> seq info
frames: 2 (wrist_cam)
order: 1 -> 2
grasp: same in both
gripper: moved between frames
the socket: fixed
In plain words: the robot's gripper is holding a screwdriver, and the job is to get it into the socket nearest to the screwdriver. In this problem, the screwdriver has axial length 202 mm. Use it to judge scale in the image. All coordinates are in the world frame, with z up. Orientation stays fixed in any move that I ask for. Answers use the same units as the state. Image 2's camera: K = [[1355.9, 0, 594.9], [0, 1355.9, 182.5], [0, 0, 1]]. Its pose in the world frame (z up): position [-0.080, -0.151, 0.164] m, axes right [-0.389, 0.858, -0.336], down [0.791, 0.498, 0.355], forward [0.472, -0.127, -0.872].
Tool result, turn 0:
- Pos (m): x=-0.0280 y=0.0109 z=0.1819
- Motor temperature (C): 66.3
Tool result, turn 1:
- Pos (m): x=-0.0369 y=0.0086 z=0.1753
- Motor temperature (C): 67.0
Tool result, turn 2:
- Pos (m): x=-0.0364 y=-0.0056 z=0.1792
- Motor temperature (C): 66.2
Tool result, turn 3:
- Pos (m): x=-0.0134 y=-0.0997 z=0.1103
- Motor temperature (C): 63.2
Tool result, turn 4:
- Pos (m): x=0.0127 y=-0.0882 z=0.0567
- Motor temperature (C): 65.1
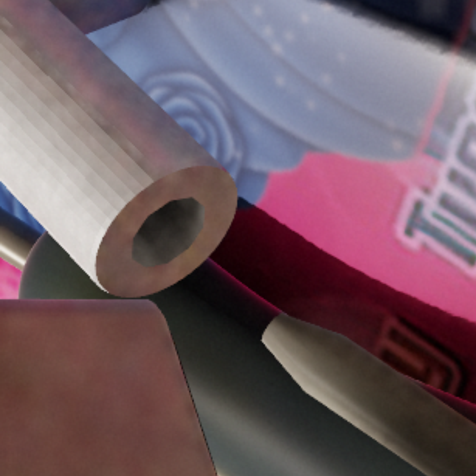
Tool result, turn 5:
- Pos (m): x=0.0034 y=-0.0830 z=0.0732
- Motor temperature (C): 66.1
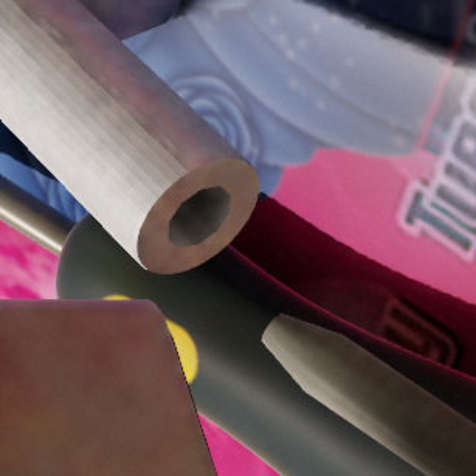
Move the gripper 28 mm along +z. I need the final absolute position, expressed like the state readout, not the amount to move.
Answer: x=0.0034 y=-0.0830 z=0.1012
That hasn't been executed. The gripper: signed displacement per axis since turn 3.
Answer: x=0.0168 y=0.0167 z=-0.0371
